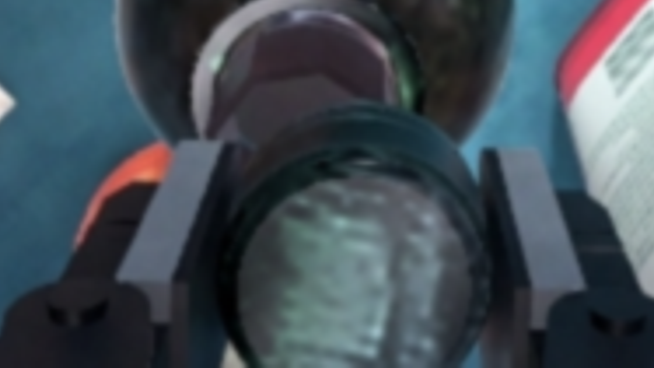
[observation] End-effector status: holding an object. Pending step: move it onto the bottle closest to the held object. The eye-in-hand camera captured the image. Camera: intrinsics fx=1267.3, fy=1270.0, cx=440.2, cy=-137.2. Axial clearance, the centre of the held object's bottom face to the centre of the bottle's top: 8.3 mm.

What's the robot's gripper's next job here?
Tilt the object's back end 6.9° further from the camera, pivoting on its leading end. Move the object 7.3 mm to the left and 4.0 mm nearer to the camera. Then push it straight on.
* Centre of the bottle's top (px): [301, 153]
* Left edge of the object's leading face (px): [232, 213]
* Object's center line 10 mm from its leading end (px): [356, 255]
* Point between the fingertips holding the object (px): [357, 244]
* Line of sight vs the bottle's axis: 25.8°
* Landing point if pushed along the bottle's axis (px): [358, 186]
